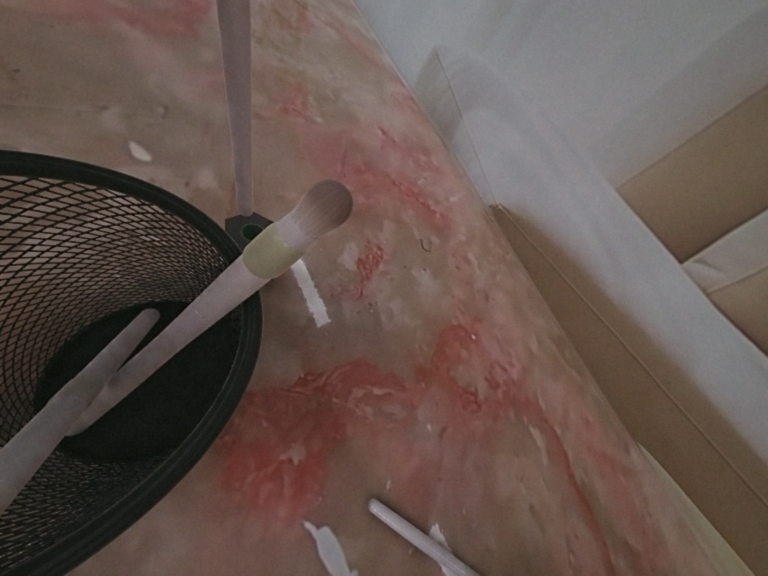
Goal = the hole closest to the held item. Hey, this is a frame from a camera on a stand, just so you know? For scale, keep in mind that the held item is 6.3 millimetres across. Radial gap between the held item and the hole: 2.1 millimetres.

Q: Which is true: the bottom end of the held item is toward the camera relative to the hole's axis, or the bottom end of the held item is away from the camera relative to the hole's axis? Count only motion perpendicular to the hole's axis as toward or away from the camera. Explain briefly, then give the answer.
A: Lower end at [245, 213], hole at [253, 232]
Gap along the axis ≈ 19.1 mm
Pushed straight in, it lands at [246, 236]
Its miss has a component of 4.3 px toward the camera
Scale that way ≈ 1.59 px/mm
Offset = 4.3 / 1.59 = 2.7 mm
Final answer: toward

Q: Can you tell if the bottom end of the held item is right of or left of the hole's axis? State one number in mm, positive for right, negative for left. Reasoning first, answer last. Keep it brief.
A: Lower end at [245, 213], hole at [253, 232]
Gap along the axis ≈ 19.1 mm
Pushed straight in, it lands at [246, 236]
Its miss has a component of 6.8 px left
Scale that way ≈ 2.17 px/mm
Offset = 6.8 / 2.17 = 3.1 mm
Final answer: -3.1

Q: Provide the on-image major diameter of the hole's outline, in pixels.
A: 22 px

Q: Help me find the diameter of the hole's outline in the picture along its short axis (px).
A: 16 px

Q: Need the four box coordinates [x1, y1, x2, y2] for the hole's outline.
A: [242, 224, 264, 241]

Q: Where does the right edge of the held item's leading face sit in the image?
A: [252, 214]

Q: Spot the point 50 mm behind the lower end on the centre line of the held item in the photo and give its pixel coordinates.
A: [239, 102]

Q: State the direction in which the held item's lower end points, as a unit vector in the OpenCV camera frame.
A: [-0.45, 0.37, 0.81]
